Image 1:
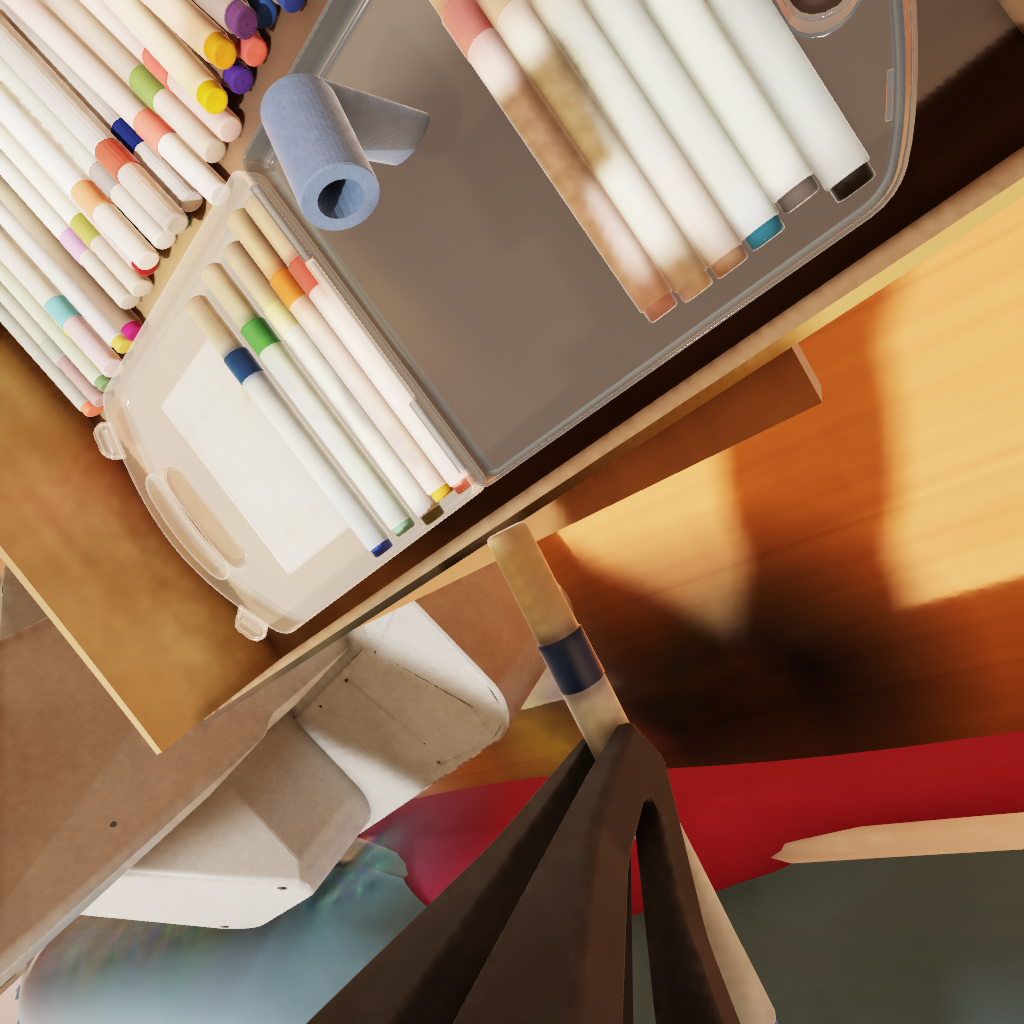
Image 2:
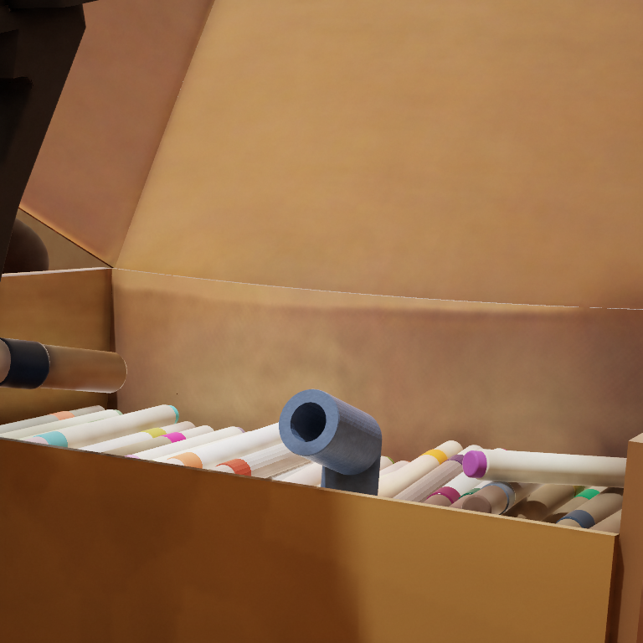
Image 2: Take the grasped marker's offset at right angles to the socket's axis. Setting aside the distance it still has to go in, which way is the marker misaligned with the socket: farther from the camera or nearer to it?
Farther
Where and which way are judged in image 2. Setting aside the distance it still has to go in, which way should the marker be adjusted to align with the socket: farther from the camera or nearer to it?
Nearer
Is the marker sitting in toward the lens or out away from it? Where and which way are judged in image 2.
out
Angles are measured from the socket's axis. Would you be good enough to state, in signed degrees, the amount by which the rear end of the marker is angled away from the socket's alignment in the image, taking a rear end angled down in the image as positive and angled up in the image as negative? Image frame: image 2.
+13°
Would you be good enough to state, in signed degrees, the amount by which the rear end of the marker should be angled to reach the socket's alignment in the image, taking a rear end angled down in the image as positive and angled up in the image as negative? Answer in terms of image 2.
-13°
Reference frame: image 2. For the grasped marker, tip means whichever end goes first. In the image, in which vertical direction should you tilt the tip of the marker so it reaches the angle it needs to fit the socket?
Down
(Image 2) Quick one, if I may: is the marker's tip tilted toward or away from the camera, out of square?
Toward
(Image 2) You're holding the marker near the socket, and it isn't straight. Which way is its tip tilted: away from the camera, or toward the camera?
toward
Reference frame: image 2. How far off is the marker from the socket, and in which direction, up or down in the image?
8.9 mm down
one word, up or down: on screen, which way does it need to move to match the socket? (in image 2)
up
